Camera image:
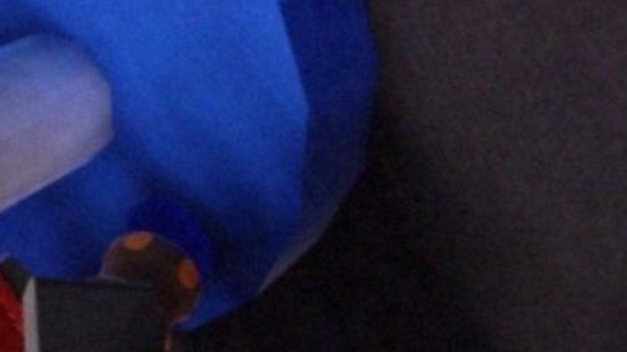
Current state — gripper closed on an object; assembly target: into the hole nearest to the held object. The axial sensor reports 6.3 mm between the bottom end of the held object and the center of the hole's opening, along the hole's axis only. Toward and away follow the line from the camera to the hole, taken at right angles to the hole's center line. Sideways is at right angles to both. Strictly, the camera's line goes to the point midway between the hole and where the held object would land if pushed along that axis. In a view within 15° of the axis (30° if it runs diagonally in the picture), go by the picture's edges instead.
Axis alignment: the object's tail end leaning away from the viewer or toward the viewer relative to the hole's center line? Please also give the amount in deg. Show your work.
Leading end at [158, 268]
10 mm back along its center line: [131, 305]
If it were straight, that would be at [121, 296]
The difference has a component of 1.1 px toward the viewer
At about 3.54 px/mm, that's 1.1 / 3.54 = 0.3 mm
Its tail end leans asin(0.3 / 10) = 2° that way, so its leading end points away from the viewer
=> 2° toward
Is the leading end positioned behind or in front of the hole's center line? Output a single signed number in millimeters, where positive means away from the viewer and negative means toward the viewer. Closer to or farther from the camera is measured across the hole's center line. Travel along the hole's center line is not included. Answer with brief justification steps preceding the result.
Leading end at [158, 268], hole at [167, 243]
Gap along the axis ≈ 6.3 mm
Pushed straight in, it lands at [179, 252]
Its miss has a component of 4.4 px toward the viewer
Scale that way ≈ 3.64 px/mm
Offset = 4.4 / 3.64 = 1.2 mm
=> -1.2
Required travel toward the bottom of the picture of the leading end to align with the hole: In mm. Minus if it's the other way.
-2.6
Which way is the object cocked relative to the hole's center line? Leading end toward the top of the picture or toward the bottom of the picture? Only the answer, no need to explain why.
Up
